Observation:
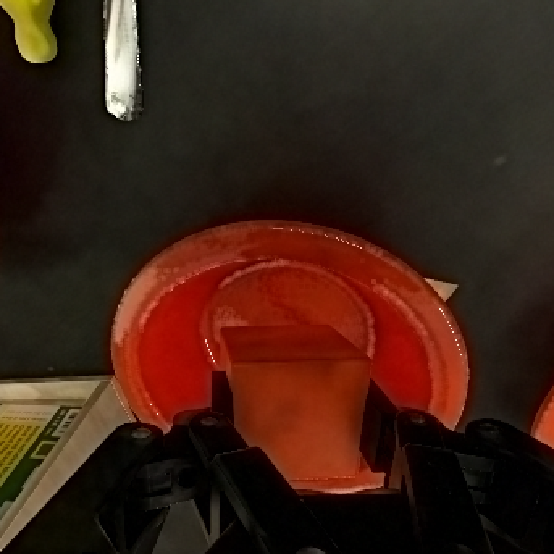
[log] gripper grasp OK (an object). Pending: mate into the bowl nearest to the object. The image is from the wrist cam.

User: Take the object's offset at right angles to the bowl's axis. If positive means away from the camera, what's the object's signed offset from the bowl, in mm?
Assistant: -28 mm
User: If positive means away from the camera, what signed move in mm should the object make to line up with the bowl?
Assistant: +28 mm
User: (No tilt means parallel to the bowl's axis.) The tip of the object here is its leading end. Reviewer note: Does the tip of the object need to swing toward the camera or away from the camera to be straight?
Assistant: The tip needs to swing 18° toward the camera.
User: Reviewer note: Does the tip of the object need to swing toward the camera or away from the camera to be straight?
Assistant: The tip needs to swing 18° toward the camera.
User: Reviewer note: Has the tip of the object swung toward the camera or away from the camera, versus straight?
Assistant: The tip has swung 18° away from the camera.
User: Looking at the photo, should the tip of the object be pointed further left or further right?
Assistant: It should be pointed further right.
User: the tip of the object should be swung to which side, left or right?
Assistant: right
